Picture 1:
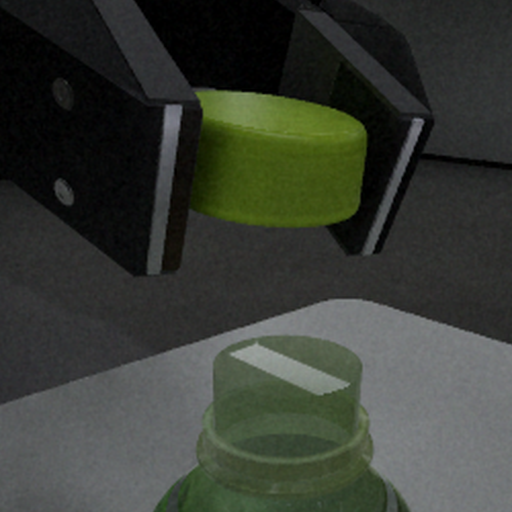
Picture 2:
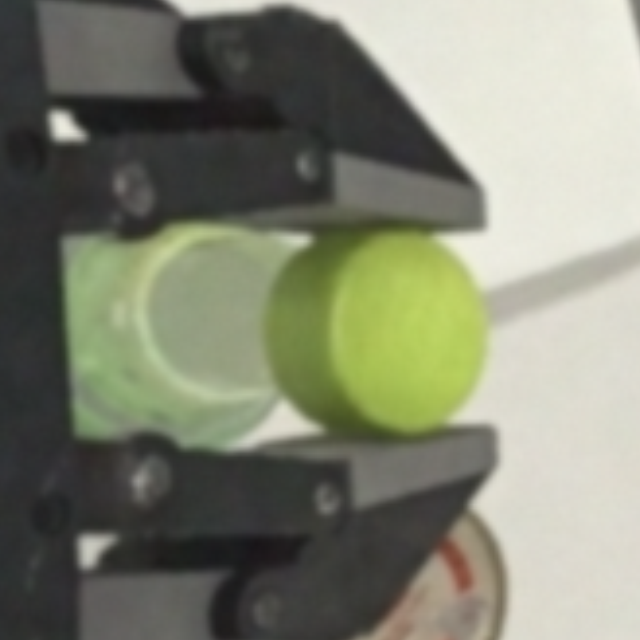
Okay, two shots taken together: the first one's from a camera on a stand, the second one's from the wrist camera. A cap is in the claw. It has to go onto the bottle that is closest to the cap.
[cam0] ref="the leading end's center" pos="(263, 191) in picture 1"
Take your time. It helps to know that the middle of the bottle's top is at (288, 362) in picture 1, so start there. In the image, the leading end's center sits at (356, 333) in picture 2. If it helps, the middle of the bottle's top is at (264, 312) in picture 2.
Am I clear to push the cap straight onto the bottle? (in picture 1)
Not yet. Swing the cap's tail end 4 degrees to the left and 9 degrees away from the viewer, pivoting on its leading end. Shift the cap 5 mm to the right. Then slide it straight on.
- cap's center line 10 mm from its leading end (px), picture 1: (269, 126)
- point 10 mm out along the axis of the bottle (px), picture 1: (290, 308)
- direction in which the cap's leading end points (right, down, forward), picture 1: [-0.15, 0.87, 0.46]
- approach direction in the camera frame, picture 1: [-0.07, 0.94, 0.33]
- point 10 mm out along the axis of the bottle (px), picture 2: (297, 309)
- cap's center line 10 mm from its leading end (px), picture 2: (406, 332)
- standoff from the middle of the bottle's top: 29 mm
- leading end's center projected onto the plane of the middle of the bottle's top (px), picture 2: (254, 338)
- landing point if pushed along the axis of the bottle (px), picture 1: (261, 363)

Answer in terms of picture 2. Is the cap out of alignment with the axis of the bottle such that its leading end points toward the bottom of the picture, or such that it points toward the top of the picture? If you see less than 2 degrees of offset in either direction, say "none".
none
